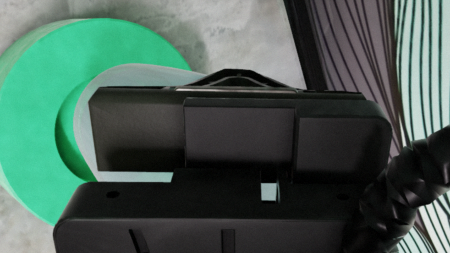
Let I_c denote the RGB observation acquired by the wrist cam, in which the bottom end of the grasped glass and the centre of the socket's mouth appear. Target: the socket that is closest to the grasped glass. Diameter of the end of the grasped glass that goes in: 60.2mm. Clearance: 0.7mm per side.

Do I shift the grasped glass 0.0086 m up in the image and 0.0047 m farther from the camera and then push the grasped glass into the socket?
Not yet. That move goes the wrong way. Tilt the grasped glass's rear end 9 degrees up in the image and 5 degrees closer to the camera, pivoting on its leading end. Shift the grasped glass 0.0086 m down in the image and 0.0047 m farther from the camera. Then slide it straight in.
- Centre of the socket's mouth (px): (113, 130)
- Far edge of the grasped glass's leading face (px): (171, 132)
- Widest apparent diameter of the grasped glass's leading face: 112 px
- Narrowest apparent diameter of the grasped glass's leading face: 98 px
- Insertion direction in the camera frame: [-0.65, -0.19, 0.74]
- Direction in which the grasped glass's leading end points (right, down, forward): [-0.65, -0.35, 0.67]
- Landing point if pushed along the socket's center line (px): (110, 112)
